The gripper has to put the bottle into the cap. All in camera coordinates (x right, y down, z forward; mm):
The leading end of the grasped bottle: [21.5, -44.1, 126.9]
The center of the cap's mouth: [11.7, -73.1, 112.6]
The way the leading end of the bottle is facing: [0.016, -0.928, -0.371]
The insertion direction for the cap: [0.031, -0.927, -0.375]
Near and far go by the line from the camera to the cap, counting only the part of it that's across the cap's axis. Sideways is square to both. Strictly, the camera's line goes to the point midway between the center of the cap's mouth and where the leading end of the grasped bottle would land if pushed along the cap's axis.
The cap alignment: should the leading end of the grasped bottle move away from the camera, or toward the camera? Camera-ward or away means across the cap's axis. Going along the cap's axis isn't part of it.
toward
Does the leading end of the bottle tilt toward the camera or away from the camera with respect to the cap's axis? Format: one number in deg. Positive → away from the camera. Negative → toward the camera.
0
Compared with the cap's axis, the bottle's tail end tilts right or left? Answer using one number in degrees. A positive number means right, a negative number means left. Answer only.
1
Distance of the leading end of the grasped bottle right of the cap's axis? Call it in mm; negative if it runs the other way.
10.4
